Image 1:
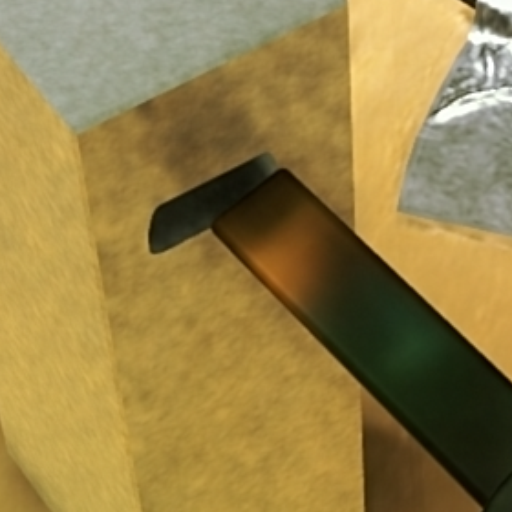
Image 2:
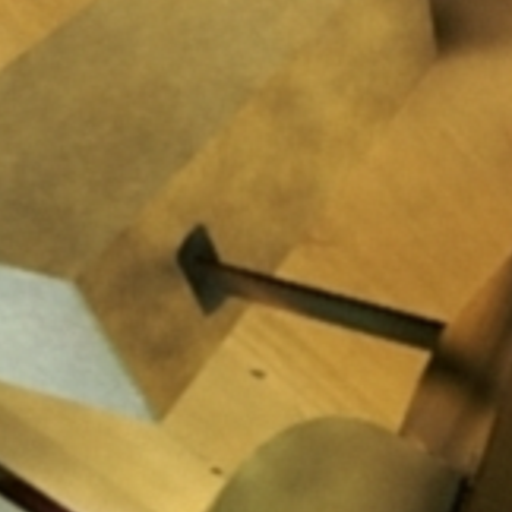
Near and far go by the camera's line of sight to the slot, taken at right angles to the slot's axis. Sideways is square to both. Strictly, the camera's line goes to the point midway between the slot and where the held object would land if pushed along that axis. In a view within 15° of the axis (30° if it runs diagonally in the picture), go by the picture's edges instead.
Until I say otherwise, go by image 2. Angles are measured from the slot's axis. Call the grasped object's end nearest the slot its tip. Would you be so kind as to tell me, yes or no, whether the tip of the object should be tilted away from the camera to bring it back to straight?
No
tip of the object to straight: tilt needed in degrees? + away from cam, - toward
-4°
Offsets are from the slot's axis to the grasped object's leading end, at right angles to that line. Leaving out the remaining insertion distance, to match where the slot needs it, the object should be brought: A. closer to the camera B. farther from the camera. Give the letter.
B
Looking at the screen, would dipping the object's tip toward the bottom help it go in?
Yes
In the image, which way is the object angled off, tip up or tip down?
Tip up
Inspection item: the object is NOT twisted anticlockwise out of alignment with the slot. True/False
False
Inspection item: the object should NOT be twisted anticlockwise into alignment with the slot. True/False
True
